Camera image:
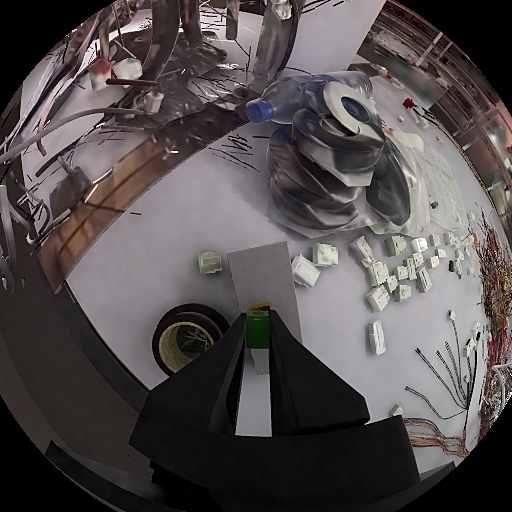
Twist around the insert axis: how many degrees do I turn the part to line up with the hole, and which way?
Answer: 11°, counterclockwise

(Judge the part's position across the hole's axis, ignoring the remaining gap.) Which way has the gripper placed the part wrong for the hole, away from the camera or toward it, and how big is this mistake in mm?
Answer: Toward the camera, 2.6 mm.

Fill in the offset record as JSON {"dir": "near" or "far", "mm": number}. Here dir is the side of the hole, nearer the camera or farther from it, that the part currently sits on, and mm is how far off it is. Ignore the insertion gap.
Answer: {"dir": "near", "mm": 2.6}

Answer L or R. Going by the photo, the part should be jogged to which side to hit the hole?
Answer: R
